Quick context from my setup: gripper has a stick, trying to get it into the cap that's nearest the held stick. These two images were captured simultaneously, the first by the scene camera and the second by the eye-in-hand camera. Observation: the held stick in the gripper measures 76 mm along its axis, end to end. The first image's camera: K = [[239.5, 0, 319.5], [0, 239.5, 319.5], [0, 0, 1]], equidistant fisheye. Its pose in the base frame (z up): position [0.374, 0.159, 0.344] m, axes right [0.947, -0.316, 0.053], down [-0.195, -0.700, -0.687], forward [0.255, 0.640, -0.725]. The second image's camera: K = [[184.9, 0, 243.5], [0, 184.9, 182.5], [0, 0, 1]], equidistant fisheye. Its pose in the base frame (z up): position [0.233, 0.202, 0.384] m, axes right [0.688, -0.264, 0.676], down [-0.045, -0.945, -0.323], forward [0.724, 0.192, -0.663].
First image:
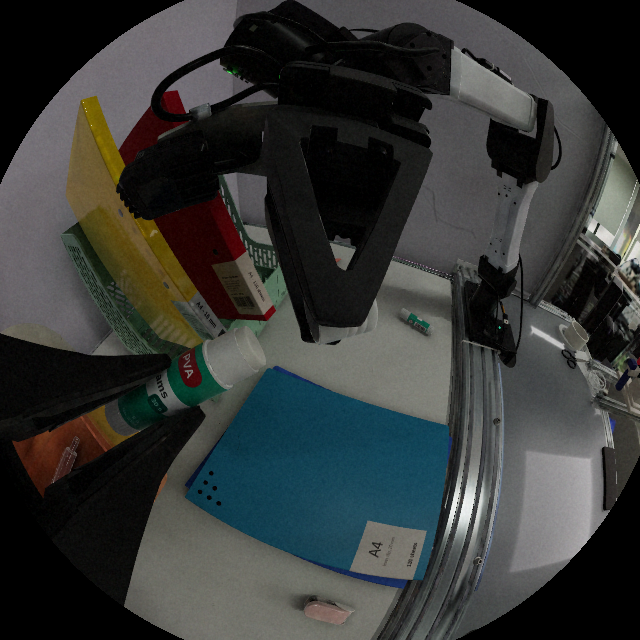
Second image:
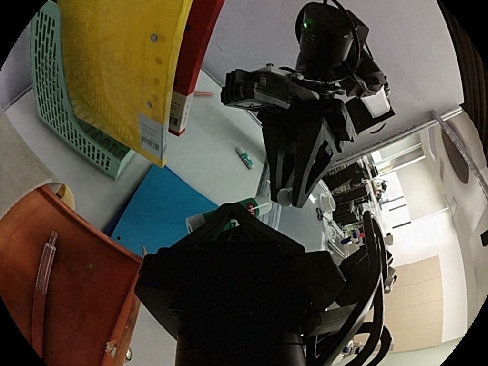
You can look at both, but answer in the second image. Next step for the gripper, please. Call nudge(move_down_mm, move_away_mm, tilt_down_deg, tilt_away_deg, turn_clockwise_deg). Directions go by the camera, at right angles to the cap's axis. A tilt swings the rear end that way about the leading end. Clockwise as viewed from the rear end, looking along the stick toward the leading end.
nudge(-0.7, -7.8, -7, -14, 0)
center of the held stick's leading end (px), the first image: [256, 344]
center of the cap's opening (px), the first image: [311, 316]
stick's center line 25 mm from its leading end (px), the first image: [199, 374]
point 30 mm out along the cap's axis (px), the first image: [222, 337]
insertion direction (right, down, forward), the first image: [0.95, -0.22, 0.22]
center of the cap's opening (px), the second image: [284, 198]
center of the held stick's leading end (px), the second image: [266, 202]
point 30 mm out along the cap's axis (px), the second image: [266, 202]
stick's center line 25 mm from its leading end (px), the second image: [244, 211]
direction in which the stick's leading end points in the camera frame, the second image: [0.83, -0.23, 0.51]
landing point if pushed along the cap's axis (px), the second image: [278, 200]
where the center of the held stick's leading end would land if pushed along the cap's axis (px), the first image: [311, 331]

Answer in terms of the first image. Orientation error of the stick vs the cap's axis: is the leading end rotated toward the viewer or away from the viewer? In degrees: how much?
8° toward

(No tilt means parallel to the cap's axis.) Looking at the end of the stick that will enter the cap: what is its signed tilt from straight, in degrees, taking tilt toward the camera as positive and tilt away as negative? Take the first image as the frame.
8°

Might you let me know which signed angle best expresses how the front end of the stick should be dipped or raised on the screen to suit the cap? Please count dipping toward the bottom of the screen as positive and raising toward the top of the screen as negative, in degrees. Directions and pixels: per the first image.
+14°

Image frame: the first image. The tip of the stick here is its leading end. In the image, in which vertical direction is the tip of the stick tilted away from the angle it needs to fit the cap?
Up
